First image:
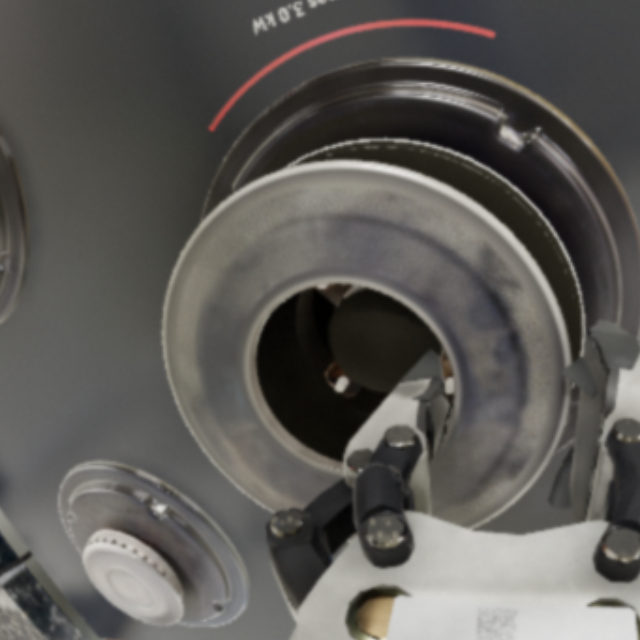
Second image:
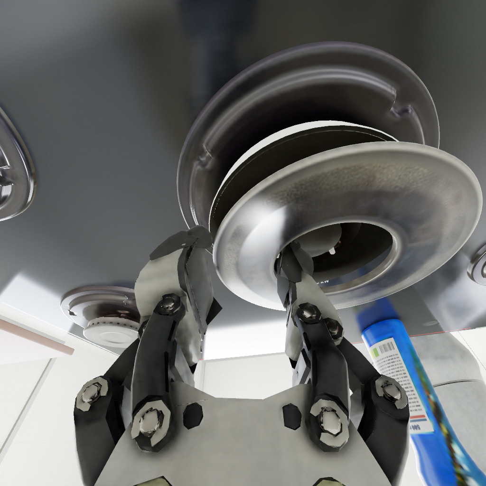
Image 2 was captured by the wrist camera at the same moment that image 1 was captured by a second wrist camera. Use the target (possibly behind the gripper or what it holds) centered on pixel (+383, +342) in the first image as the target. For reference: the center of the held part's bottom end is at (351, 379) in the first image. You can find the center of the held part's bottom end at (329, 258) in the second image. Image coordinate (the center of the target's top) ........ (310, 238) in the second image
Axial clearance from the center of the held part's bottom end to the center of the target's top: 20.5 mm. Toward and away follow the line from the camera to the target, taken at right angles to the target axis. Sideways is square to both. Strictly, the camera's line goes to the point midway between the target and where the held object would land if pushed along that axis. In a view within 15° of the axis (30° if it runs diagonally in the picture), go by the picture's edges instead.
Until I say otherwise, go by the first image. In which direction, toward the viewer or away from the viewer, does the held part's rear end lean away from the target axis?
Toward

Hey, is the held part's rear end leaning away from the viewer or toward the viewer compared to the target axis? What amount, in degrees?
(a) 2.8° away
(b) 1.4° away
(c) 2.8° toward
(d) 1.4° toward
c

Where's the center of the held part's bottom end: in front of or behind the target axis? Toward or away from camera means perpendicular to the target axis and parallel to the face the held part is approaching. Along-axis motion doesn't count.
Behind

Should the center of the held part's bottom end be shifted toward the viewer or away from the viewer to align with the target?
Toward

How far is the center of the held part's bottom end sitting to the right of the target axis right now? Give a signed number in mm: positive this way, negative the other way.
-3.1

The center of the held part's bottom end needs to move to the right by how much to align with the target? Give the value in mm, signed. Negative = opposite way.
+3.1
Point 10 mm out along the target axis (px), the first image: (376, 355)
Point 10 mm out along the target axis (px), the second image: (314, 249)
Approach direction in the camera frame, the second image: [-0.02, -0.72, 0.70]
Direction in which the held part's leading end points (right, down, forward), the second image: [-0.01, -0.75, 0.66]
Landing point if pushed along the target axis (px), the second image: (319, 234)
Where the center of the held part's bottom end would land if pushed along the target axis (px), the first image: (368, 350)

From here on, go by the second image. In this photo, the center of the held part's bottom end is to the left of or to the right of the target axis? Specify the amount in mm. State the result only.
Right, 6.4 mm

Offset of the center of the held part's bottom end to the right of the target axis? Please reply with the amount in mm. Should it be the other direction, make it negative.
+6.4
